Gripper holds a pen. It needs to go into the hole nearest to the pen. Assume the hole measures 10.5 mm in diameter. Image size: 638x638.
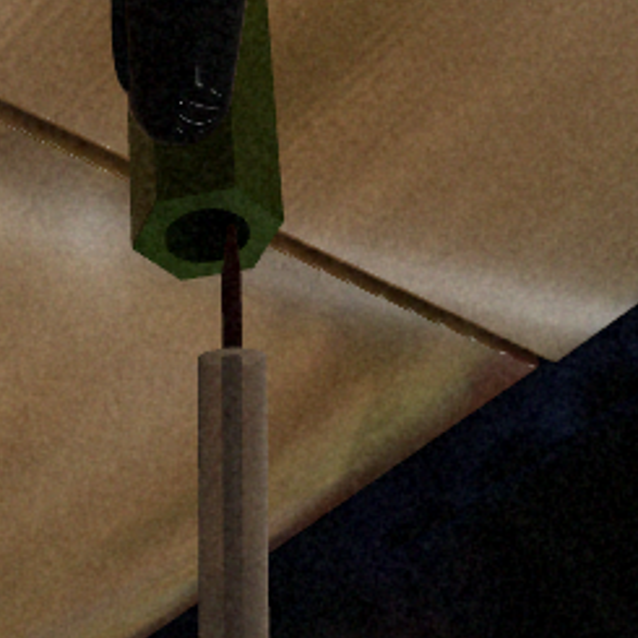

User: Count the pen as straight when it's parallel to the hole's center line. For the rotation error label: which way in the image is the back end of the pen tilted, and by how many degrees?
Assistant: Left, 3°
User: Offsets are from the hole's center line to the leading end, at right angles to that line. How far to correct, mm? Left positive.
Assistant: 3.0 mm
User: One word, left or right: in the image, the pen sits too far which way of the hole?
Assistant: right
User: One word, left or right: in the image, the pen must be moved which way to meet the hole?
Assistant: left
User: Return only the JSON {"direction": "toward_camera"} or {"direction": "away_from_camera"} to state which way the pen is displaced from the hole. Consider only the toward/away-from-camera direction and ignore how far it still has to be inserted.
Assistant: {"direction": "toward_camera"}
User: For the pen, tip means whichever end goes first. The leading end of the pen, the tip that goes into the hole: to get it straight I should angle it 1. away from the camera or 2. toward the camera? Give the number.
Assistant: 1
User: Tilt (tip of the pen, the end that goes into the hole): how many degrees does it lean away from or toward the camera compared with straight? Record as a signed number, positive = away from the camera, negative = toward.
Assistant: -18°
